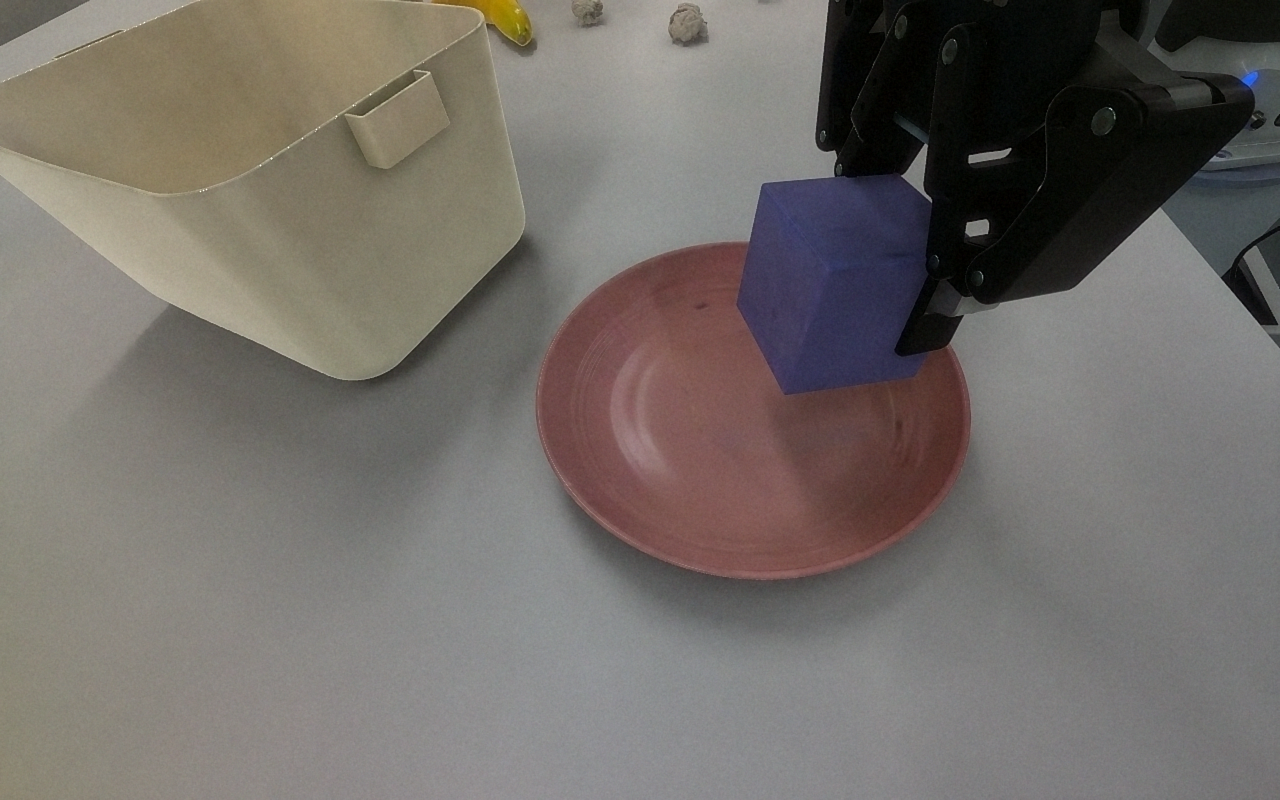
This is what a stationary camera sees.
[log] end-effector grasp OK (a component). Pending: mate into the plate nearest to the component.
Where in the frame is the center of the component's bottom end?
(819, 339)
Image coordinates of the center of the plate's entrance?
(740, 370)
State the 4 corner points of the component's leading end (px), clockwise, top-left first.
(735, 305), (848, 292), (916, 378), (783, 397)
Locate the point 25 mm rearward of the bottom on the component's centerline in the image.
(836, 293)
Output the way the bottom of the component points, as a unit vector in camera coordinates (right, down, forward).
[-0.02, 0.67, 0.74]
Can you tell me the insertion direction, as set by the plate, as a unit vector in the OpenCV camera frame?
[0.10, 0.60, 0.80]
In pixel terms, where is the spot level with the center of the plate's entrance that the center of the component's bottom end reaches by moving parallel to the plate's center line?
(812, 367)
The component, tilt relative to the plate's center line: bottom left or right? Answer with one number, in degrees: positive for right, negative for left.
-5.3
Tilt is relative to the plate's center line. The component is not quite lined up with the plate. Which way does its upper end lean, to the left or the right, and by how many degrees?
To the right, 5.3°
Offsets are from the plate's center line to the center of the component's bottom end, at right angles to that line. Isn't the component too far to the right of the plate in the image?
Yes
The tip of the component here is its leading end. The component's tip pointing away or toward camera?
toward
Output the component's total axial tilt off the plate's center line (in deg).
8.9
